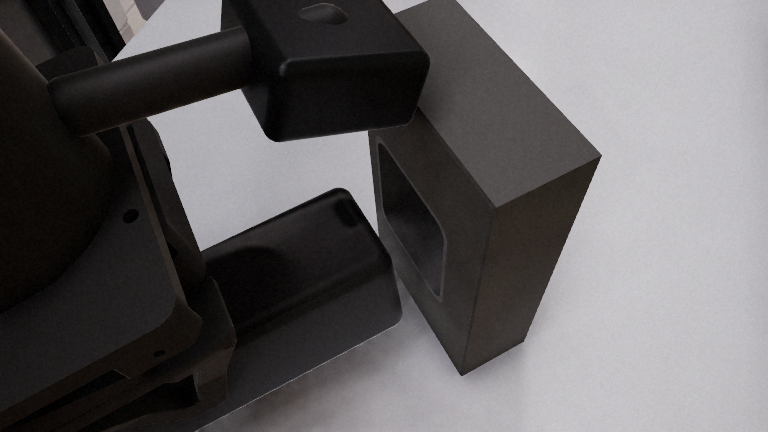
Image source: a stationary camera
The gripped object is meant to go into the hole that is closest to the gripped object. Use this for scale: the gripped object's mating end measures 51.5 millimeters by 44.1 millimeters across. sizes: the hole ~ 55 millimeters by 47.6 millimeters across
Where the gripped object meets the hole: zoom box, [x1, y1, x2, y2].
[240, 50, 610, 420]
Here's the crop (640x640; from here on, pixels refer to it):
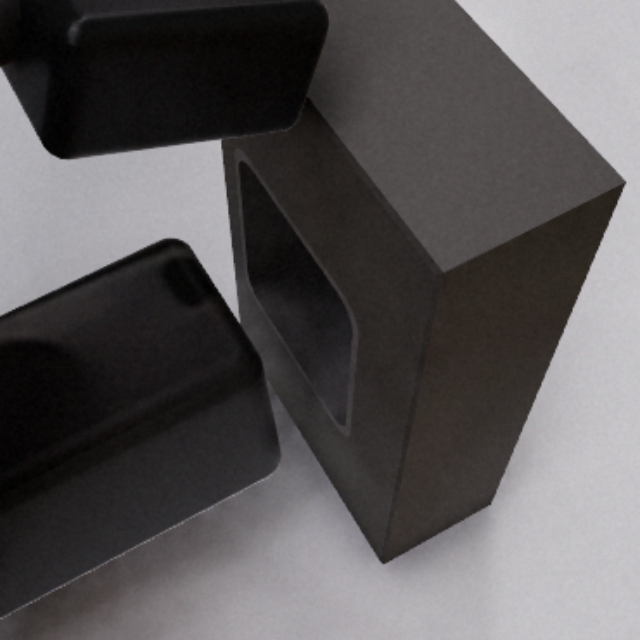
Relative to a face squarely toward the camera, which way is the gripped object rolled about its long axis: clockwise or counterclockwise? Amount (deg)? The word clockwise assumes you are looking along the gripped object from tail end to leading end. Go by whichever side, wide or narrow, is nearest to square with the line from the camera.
Counterclockwise, 32°
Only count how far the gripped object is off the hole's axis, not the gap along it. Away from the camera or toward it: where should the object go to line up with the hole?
Toward it
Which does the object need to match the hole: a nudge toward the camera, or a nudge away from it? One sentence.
It needs a nudge toward the camera.
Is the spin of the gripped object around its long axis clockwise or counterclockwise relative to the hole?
Counterclockwise
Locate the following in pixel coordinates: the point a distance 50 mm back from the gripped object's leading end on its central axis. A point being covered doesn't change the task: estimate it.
[37, 451]
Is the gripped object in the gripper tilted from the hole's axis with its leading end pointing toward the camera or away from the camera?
Toward
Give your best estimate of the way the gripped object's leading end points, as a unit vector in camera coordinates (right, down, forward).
[0.88, -0.44, 0.19]
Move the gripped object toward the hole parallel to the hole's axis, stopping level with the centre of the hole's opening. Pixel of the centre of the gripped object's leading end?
[291, 323]
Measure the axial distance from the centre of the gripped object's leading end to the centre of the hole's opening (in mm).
15 mm
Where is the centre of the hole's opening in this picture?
[293, 299]
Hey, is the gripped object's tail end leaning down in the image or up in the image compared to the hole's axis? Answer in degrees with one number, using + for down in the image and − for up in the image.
1
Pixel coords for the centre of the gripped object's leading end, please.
[235, 350]
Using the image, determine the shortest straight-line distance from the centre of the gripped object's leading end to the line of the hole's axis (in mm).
13 mm
